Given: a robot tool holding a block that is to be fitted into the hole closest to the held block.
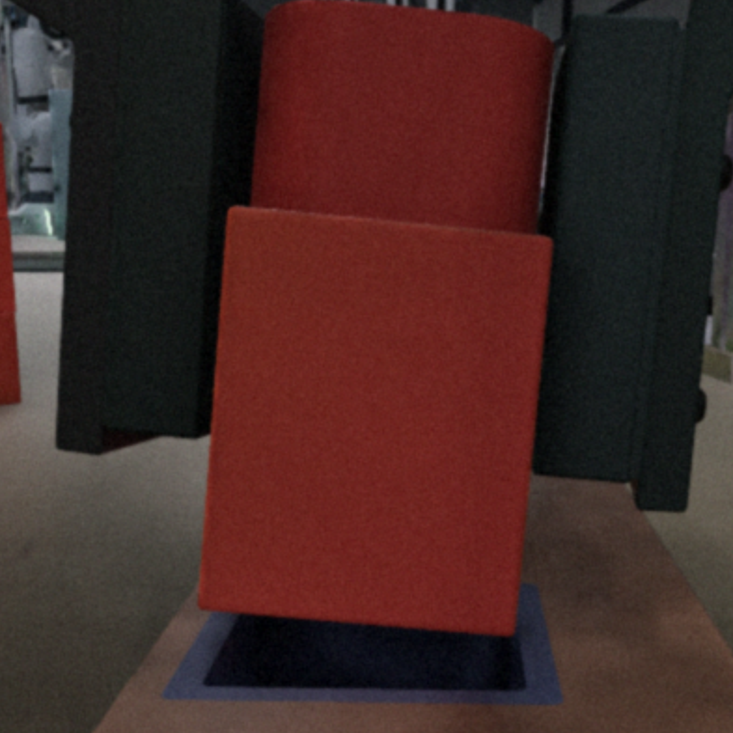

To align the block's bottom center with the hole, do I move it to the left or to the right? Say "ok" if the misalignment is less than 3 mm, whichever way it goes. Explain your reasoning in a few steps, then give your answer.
Bottom at (362, 593), hole at (374, 633)
Gap along the axis ≈ 5.0 mm
Pushed straight in, it lands at (362, 636)
Its miss has a component of 11.5 px to the left
Scale that way ≈ 9.0 px/mm
Offset = 11.5 / 9.0 = 1.3 mm
Answer: ok
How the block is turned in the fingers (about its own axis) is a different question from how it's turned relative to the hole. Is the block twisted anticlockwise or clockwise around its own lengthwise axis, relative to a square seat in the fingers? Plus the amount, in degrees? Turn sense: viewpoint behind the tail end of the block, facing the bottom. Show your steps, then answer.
Across its bottom, its midline runs from (221, 581) to (503, 605)
Square in the fingers, that would run from (225, 577) to (503, 609)
So it's rolled about 7° anticlockwise
Answer: Anticlockwise, 7°
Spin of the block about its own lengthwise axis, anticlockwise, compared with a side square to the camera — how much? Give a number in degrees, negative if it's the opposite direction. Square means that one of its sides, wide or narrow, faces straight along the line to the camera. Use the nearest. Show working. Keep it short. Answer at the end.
Across its bottom, its midline runs from (221, 581) to (503, 605)
Square to the camera, that would run from (220, 581) to (502, 604)
So it's rolled about 1° clockwise
Answer: -1
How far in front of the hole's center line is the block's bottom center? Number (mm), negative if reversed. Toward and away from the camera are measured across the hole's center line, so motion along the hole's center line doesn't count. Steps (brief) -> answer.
Bottom at (362, 593), hole at (374, 633)
Gap along the axis ≈ 5.0 mm
Pushed straight in, it lands at (362, 636)
Its miss has a component of 2.7 px toward the viewer
Scale that way ≈ 2.99 px/mm
Offset = 2.7 / 2.99 = 0.9 mm
Answer: 0.9
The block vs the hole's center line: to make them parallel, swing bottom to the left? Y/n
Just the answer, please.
No
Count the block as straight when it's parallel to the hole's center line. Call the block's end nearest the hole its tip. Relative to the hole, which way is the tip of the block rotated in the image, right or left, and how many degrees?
Left, 5 degrees
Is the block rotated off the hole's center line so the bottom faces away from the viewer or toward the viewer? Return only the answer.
Toward
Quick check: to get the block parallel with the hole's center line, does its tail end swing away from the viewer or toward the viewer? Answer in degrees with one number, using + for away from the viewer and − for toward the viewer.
-7
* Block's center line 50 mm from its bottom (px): (403, 129)
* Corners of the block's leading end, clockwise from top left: (240, 558), (493, 580), (515, 637), (195, 610)
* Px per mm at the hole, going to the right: 9.0
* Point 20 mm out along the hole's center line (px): (373, 457)
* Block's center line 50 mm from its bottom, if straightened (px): (360, 119)
